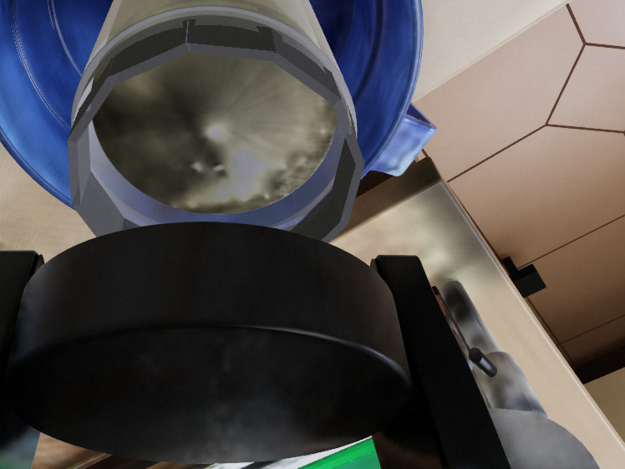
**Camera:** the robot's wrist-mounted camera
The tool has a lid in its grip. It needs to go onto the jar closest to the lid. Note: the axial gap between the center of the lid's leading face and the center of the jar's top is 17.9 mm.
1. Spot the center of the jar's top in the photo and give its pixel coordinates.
(215, 184)
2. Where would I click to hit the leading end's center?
(211, 323)
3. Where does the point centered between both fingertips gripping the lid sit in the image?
(212, 283)
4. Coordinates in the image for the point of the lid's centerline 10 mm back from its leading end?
(211, 390)
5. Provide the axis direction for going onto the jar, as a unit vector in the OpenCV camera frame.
[-0.03, -0.60, 0.80]
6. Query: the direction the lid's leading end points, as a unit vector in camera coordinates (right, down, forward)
[-0.03, -0.79, 0.61]
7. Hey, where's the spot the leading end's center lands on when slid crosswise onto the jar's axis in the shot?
(215, 261)
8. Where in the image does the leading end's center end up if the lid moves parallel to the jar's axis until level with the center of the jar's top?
(212, 242)
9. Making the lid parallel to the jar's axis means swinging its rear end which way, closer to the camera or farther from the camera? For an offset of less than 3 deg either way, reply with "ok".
closer
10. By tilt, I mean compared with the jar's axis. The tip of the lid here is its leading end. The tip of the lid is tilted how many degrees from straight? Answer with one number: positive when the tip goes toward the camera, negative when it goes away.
+15°
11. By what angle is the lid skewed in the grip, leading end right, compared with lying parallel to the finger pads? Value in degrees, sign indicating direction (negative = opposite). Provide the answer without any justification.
0
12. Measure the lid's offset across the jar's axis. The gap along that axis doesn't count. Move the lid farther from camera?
No
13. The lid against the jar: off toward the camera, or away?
away
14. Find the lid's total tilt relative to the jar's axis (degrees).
15 deg
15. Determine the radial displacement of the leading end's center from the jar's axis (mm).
11.9 mm
